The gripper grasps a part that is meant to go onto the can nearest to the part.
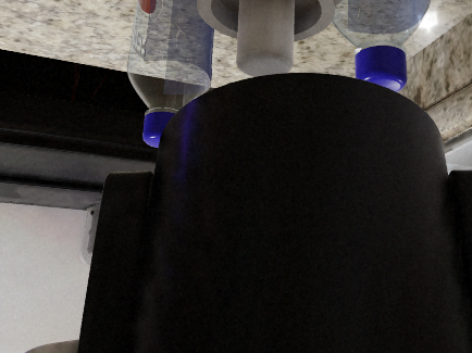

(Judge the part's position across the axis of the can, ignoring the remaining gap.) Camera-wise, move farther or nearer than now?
Farther

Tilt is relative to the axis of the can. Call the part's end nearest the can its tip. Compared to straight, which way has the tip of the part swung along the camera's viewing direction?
Away from the camera

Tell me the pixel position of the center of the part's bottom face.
[302, 161]

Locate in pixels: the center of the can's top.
[264, 68]

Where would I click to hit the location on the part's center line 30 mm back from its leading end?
[303, 326]

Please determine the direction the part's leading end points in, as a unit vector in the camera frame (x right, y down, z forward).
[-0.03, -0.81, 0.59]

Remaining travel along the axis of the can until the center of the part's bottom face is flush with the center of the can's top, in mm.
23 mm

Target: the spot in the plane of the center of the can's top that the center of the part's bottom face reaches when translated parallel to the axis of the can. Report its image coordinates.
[303, 52]
